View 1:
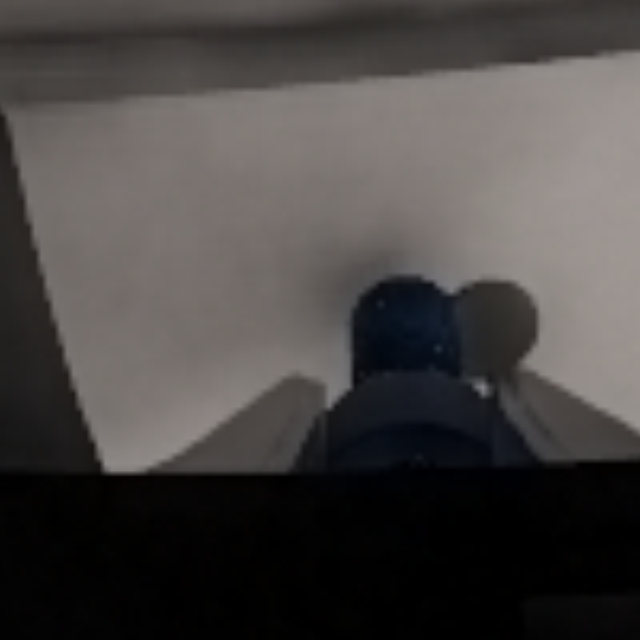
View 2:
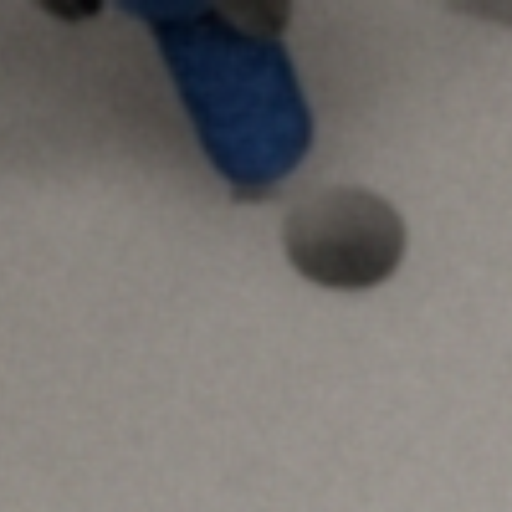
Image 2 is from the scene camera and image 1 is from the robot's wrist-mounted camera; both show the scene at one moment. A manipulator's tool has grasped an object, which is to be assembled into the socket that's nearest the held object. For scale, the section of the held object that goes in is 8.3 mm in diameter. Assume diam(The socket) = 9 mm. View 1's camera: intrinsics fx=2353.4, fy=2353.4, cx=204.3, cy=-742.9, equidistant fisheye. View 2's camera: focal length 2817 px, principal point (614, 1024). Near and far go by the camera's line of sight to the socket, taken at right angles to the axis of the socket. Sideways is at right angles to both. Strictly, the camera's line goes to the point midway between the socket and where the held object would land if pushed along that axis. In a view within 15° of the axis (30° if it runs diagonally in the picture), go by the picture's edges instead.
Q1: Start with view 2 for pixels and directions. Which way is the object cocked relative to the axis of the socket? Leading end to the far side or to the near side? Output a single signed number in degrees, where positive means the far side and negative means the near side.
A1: -5
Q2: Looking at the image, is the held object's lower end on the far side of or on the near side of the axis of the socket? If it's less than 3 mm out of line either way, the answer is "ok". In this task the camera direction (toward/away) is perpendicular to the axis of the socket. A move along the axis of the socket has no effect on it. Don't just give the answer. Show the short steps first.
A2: View 2: leading end at (260, 139), socket at (344, 236)
View 1: leading end at (403, 320), socket at (484, 331)
Let g be the gap along the axis, d the offset away from view 2's camera, and s the offset to the right in view 2
s ≈ -6.2 mm
In view 2 it looks 6.7 mm out along the axis: 0.54 g + 0.84 d + 0.02 s = 6.7
In view 1 it looks -4.4 mm out along the axis: 0.53 g - 0.82 d + 0.23 s = -4.4
Solving: g = 3.5 mm, d = 5.9 mm
=> Far side
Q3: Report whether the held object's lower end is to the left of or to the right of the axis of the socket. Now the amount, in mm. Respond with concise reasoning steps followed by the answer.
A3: Leading end at (260, 139), socket at (344, 236)
Gap along the axis ≈ 3.5 mm
Pushed straight in, it lands at (261, 166)
Its miss has a component of 82.8 px left
Scale that way ≈ 13.32 px/mm
Offset = 82.8 / 13.32 = 6.2 mm
=> 6.2 mm left
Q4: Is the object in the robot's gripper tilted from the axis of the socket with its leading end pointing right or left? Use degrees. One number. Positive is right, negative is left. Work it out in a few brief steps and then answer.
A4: Leading end at (260, 139)
10 mm back along its center line: (222, 48)
If it were straight, that would be at (258, 56)
The difference has a component of 35.8 px left
At about 14.16 px/mm, that's 35.8 / 14.16 = 2.5 mm
Its tail end leans asin(2.5 / 10) = 14° that way, so its leading end points right
=> +14
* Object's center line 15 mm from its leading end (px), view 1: (408, 411)
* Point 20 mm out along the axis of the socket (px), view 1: (574, 443)
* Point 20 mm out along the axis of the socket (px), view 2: (347, 72)
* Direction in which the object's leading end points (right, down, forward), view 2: [0.16, 0.36, 0.92]
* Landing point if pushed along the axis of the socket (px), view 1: (390, 302)
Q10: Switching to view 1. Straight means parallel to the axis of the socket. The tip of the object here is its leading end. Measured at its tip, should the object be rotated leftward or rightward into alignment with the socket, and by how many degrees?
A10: Leftward, 13°
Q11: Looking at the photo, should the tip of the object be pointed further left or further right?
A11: It should be pointed further left.
